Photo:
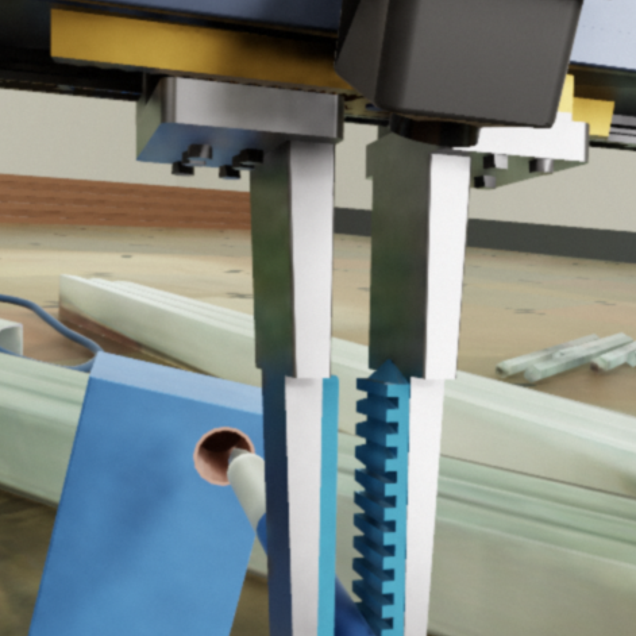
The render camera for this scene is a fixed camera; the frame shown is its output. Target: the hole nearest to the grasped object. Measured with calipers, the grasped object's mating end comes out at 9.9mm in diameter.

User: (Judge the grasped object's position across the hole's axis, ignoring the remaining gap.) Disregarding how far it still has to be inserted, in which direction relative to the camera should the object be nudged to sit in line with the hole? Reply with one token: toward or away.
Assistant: away

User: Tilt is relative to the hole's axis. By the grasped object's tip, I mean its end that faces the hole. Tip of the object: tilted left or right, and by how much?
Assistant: Left by 5°

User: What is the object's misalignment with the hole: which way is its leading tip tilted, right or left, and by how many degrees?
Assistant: Left, 5 degrees

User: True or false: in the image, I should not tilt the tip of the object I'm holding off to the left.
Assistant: True

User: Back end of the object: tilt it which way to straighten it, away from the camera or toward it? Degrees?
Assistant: Toward the camera, 5°

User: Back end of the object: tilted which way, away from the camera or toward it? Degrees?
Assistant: Away from the camera, 5°

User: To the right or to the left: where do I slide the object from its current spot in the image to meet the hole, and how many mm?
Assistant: To the left, 3.0 mm

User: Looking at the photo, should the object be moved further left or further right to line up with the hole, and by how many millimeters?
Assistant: Further left, 3.0 mm
